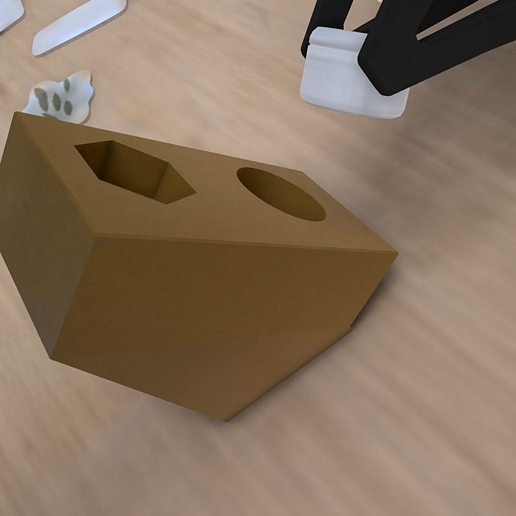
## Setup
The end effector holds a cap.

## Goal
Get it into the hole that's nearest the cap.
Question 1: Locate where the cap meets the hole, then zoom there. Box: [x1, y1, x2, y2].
[130, 0, 440, 310]
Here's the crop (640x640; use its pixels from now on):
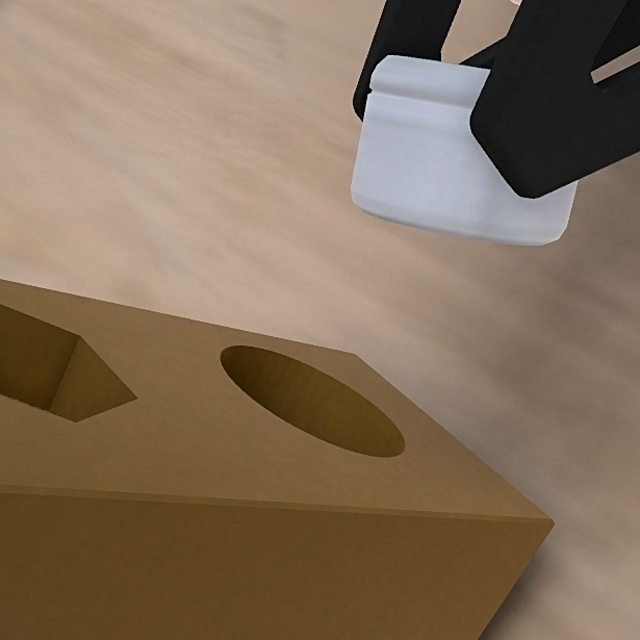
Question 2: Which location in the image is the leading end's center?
[453, 225]
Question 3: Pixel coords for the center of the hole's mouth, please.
[314, 399]
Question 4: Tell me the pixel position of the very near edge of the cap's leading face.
[449, 236]
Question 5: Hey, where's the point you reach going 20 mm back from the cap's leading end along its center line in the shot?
[484, 84]
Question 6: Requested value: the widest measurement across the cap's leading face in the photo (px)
212 px
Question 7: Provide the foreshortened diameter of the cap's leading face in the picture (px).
22 px
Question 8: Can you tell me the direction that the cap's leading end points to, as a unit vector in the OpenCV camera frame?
[-0.16, 0.91, 0.38]
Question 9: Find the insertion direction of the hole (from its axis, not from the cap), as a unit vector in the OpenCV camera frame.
[-0.43, 0.80, 0.41]
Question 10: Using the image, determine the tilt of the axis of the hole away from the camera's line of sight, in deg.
73.0°
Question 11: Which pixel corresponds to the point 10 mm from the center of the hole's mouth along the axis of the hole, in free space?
[341, 347]
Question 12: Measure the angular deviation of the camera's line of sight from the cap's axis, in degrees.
84.2°
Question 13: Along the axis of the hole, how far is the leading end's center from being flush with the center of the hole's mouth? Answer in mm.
36.0 mm
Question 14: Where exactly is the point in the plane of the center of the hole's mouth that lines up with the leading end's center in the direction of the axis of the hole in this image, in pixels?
[343, 425]
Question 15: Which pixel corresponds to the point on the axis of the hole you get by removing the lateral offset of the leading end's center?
[418, 202]
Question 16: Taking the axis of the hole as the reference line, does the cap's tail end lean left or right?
Left
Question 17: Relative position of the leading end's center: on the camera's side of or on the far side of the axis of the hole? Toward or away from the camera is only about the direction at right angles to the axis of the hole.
Camera's side
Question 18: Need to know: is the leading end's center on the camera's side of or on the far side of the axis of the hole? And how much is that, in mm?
Camera's side, 5.3 mm
